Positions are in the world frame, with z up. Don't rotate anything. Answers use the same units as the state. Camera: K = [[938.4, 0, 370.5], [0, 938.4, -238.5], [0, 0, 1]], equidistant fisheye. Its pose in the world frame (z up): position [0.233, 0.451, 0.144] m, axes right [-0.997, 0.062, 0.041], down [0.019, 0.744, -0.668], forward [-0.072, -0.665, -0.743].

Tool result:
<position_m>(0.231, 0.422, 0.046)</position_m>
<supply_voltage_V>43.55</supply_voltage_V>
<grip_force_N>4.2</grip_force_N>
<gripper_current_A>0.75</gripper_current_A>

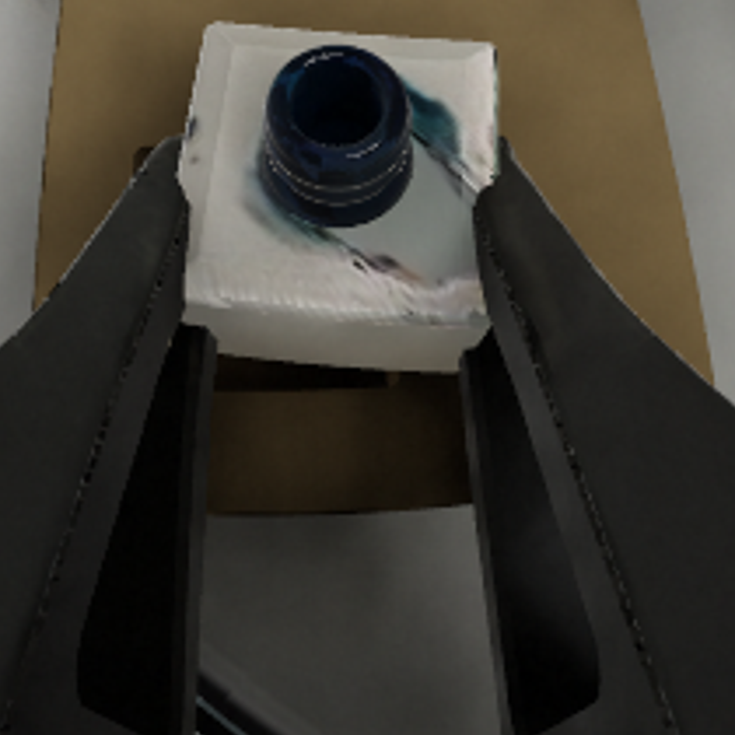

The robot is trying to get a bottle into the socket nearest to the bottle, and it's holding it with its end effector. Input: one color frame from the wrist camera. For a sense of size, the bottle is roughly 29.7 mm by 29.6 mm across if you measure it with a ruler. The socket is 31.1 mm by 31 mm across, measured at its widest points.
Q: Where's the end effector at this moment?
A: (0.231, 0.422, 0.046)

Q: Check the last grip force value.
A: 4.2 N

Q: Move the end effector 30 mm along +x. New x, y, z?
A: (0.261, 0.422, 0.046)

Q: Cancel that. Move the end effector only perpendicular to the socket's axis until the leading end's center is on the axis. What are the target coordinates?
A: (0.241, 0.424, 0.046)
